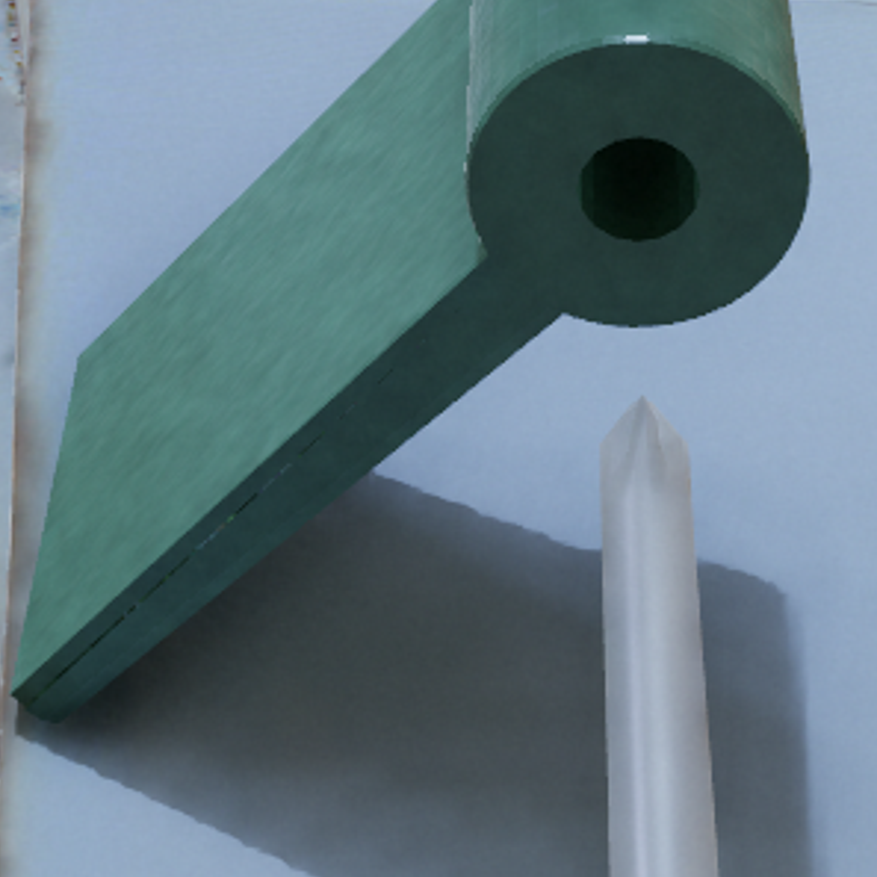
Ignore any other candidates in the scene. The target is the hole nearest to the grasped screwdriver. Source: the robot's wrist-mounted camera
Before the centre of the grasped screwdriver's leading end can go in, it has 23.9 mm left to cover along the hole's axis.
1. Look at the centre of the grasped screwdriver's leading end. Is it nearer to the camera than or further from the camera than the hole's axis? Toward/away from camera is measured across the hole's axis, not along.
nearer

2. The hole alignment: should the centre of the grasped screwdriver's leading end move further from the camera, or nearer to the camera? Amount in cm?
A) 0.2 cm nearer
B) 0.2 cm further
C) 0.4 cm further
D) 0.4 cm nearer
B

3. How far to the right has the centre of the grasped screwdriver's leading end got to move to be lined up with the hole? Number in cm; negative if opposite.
0.0

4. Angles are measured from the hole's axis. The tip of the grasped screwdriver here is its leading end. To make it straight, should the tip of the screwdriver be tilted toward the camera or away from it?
The tip should be tilted 5° toward the camera.

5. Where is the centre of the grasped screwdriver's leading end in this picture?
(642, 400)

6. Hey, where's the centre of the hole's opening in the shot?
(638, 189)

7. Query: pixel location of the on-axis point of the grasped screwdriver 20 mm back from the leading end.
(650, 610)

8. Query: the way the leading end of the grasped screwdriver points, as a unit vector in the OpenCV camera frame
[-0.06, -0.55, 0.83]

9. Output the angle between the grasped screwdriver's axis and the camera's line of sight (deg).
32°

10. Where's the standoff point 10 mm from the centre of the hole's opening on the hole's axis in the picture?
(642, 281)

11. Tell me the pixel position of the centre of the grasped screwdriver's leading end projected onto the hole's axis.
(649, 424)

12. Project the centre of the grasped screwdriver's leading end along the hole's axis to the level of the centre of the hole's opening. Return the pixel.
(632, 167)
